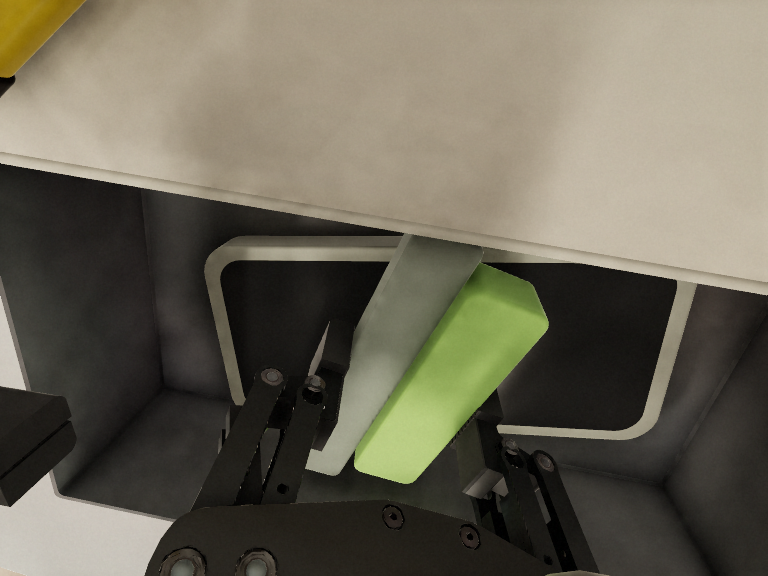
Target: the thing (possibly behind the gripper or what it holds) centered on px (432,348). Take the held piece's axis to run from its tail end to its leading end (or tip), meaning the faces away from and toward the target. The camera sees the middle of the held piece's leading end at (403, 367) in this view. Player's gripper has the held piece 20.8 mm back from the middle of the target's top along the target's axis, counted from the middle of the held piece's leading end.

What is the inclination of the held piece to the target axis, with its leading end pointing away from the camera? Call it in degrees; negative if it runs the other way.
-11
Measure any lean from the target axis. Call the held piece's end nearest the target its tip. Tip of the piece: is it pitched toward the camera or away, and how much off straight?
Toward, 11°
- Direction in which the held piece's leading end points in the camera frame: [0.04, -0.58, 0.81]
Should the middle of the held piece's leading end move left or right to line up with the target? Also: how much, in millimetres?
Right, 9.1 mm
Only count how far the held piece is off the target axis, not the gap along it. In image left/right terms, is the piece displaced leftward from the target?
Yes
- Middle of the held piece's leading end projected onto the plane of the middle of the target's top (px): (408, 334)
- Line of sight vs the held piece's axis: 46°
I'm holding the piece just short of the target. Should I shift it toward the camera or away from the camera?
I should shift it away from the camera.
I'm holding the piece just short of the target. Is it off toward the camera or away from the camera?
It's off toward the camera.
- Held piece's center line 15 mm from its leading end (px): (403, 407)
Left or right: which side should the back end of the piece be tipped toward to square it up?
Left
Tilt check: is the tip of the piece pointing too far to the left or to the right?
left
